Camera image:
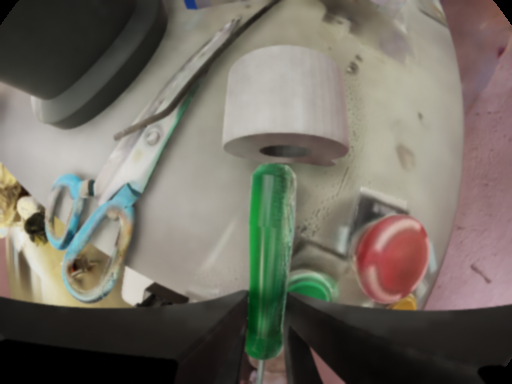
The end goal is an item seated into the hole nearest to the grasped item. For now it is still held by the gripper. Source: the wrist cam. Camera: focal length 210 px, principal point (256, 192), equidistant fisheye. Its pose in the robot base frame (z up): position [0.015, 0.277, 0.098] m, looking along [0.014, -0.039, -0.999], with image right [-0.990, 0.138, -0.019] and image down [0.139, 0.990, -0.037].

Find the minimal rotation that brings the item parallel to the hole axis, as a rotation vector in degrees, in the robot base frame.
[0, 0, 0]
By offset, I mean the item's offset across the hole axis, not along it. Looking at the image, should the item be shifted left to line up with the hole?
No
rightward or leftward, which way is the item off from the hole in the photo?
leftward
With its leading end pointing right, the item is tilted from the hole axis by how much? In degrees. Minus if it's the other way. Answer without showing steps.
0
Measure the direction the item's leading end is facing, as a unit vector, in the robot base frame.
[-0.18, -0.98, 0.00]
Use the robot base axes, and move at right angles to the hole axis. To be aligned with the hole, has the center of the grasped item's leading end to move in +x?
no
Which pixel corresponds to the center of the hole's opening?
(285, 152)
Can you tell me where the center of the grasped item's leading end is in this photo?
(274, 164)
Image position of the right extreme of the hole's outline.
(312, 153)
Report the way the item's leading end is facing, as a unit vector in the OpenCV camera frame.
[0.05, -1.00, 0.03]
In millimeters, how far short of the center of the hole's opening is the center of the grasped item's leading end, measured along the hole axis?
4.6 mm
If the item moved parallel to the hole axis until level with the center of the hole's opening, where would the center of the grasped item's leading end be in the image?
(274, 151)
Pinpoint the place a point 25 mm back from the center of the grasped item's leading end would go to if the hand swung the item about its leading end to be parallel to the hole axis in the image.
(271, 238)
